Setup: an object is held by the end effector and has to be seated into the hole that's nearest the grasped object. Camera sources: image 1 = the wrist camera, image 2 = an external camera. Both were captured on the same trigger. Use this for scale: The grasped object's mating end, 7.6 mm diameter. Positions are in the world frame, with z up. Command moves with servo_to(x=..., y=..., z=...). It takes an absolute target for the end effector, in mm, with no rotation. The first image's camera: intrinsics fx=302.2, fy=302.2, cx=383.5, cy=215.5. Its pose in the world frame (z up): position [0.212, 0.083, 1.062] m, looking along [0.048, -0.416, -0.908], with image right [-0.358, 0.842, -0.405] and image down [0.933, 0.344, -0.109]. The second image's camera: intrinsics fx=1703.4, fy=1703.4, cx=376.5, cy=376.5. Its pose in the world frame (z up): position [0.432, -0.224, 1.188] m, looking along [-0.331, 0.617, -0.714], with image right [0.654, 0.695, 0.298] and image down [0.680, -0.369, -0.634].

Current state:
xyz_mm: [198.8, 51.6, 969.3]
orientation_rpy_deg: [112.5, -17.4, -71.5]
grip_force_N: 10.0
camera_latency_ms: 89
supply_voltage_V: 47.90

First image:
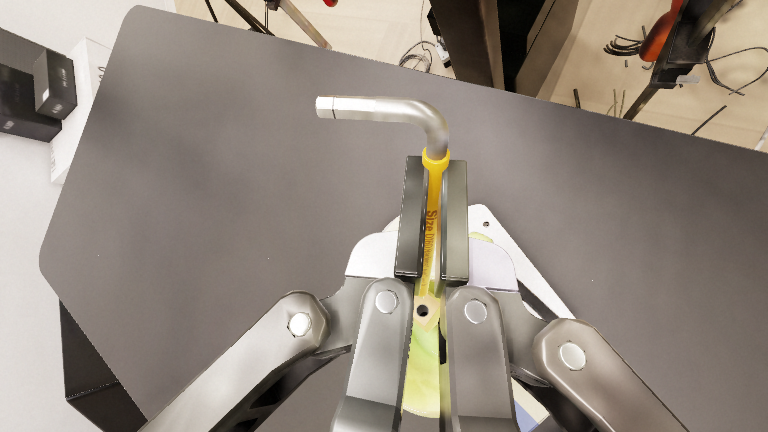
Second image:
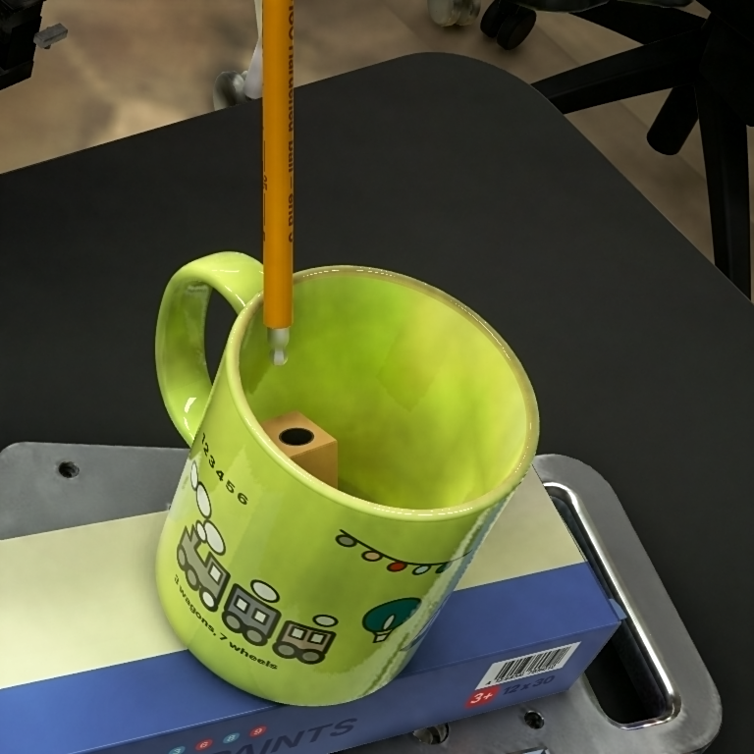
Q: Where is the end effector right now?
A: [198.8, 51.6, 969.3]

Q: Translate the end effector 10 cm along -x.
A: servo_to(x=98.8, y=51.6, z=969.3)

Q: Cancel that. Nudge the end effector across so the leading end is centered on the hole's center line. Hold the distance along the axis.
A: servo_to(x=203.2, y=53.1, z=971.4)
